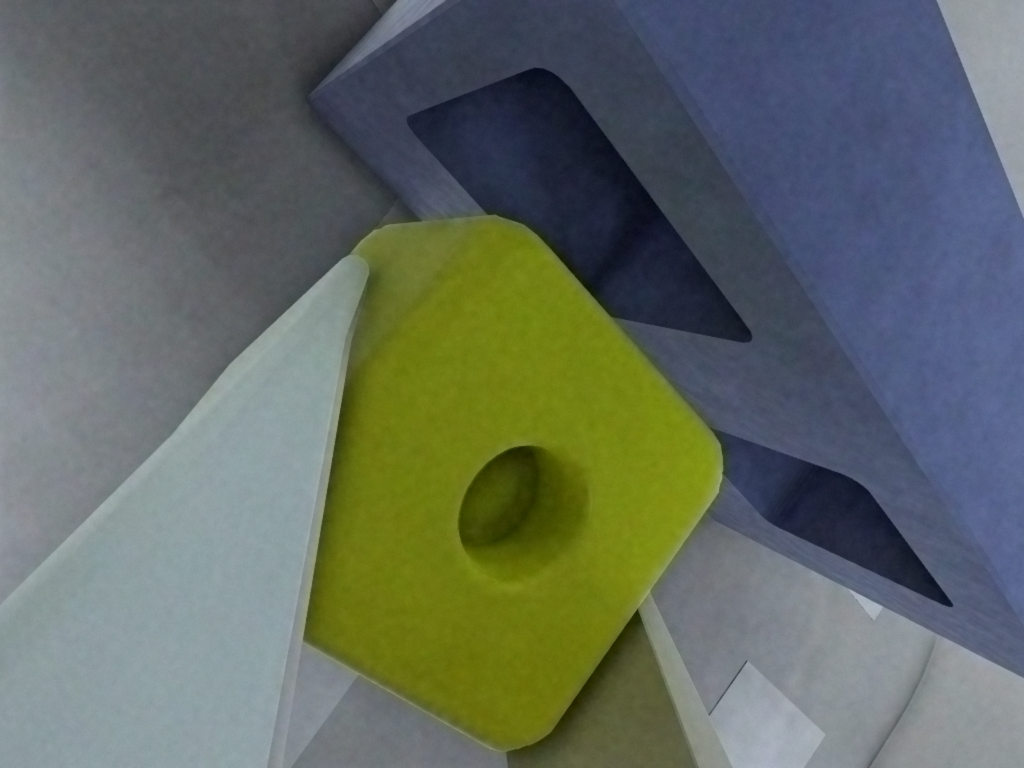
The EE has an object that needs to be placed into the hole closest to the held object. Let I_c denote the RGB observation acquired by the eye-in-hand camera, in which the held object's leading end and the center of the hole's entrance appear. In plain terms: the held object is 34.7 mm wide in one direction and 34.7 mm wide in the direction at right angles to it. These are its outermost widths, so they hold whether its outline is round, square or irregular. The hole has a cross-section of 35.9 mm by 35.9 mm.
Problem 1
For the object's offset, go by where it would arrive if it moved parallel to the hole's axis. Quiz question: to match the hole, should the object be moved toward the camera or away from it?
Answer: Away from it
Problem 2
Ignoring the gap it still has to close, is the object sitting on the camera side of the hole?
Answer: Yes
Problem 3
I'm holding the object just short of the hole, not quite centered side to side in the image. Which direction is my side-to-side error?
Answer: Rightward.
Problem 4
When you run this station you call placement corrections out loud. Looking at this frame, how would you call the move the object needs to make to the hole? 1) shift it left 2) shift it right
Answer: 1
